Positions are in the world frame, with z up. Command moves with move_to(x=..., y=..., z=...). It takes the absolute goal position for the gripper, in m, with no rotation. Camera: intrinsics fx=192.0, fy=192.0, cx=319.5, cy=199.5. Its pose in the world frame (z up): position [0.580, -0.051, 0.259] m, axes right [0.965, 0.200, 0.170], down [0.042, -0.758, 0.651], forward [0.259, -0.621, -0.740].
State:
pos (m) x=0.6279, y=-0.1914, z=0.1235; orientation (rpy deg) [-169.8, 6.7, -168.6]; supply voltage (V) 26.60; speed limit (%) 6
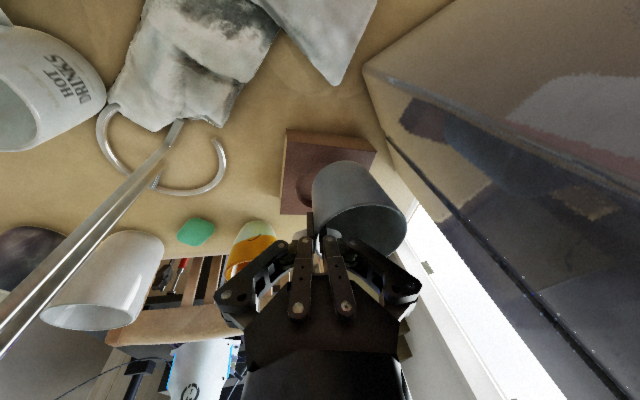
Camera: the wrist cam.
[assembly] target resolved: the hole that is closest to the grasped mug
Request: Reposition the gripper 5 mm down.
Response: move_to(x=0.6279, y=-0.1914, z=0.1185)
